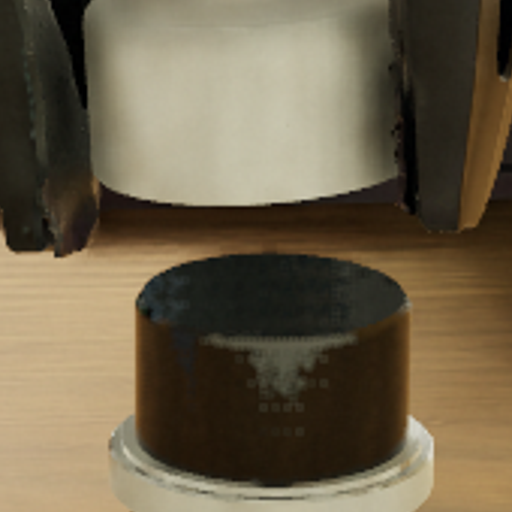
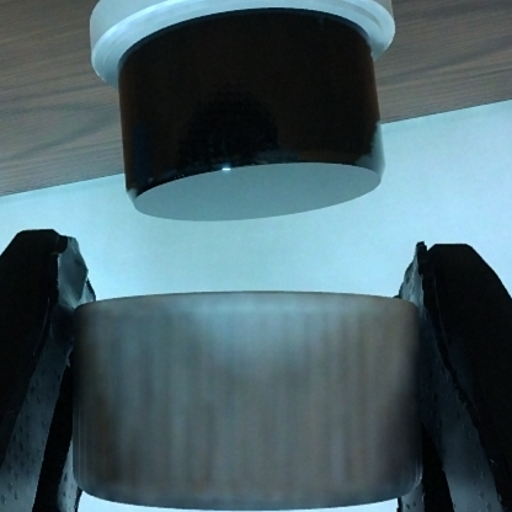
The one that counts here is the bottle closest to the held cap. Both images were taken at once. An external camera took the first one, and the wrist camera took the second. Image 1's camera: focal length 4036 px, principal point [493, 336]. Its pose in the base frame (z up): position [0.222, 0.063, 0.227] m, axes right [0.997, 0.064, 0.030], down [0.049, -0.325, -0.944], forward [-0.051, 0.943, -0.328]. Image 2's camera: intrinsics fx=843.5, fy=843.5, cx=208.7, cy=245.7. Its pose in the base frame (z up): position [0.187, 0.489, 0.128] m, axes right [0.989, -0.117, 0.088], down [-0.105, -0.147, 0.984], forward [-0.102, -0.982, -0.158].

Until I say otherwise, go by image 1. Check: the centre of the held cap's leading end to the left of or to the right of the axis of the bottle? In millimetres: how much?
left, 1.4 mm
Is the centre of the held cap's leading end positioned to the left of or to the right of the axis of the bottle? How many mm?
left, 1.4 mm
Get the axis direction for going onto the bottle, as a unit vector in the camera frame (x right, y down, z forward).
[-0.03, 0.94, 0.33]
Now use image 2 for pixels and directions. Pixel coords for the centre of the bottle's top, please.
[256, 195]
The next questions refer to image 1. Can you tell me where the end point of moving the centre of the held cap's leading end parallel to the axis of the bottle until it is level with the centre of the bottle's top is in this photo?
[258, 277]
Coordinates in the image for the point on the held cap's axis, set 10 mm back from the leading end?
[252, 52]
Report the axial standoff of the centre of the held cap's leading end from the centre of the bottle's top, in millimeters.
11.2 mm
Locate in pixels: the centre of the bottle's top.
[273, 293]
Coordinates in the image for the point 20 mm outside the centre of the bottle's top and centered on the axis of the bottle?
[276, 80]
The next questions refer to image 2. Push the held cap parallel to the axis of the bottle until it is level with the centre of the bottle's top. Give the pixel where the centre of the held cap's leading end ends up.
[232, 188]
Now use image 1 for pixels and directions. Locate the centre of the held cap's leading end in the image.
[259, 159]
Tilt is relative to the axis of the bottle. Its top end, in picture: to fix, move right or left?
right
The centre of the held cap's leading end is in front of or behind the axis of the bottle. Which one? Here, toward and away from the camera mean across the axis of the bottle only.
behind
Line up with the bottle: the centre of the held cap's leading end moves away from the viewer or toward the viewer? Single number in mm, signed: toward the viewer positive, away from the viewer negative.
+4.7
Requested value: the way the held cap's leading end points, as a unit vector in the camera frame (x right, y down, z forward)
[0.05, 0.95, 0.31]
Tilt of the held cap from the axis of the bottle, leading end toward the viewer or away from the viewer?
toward
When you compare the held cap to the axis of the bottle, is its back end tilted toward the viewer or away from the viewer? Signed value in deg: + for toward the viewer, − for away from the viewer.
-2
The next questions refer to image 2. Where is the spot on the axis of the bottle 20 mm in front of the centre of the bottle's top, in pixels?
[277, 404]
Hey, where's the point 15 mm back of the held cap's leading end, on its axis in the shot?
[246, 482]
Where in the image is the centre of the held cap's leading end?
[244, 309]
